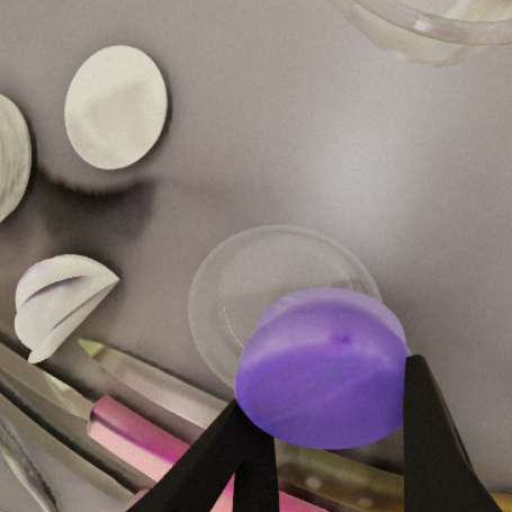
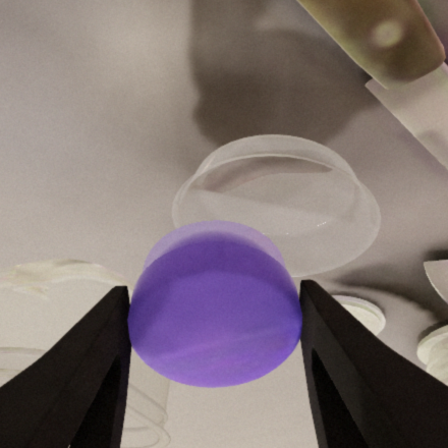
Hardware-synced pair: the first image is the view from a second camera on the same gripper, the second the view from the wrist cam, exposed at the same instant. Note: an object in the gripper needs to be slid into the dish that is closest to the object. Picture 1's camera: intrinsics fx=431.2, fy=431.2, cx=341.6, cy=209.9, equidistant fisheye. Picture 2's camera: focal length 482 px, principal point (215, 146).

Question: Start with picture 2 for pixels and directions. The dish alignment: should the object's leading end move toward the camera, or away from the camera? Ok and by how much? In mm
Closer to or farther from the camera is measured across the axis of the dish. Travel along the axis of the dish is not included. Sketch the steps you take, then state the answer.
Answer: Picture 2: leading end at (214, 277), dish at (273, 223)
Picture 1: leading end at (329, 346), dish at (283, 324)
Let g be the gap along the axis, d the offset away from picture 2's camera, and s the offset to the right in picture 2
s ≈ -15.1 mm
In picture 2 it looks 14.6 mm out along the axis: 0.81 g + 0.58 d + 0.04 s = 14.6
In picture 1 it looks 0.9 mm out along the axis: 0.43 g - 0.65 d + 0.62 s = 0.9
Solving: g = 20.4 mm, d = -2.3 mm
Final answer: away, 2.3 mm
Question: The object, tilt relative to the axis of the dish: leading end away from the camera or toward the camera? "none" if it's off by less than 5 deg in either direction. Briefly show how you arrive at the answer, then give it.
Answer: If it were straight, the object would be seen about 61° from end-on
It's seen about 44° from end-on
Its rear end leans 61 - 44 = 17° toward the camera, so its leading end points away from the camera
Final answer: away
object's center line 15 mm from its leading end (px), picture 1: (325, 393)
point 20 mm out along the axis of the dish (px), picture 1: (270, 355)
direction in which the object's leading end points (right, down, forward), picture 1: [0.04, -0.46, 0.89]
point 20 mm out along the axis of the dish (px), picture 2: (271, 285)
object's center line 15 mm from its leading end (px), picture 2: (215, 322)
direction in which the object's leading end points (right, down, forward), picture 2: [-0.02, -0.47, 0.88]
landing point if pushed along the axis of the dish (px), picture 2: (221, 214)
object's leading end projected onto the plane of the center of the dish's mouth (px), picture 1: (333, 315)
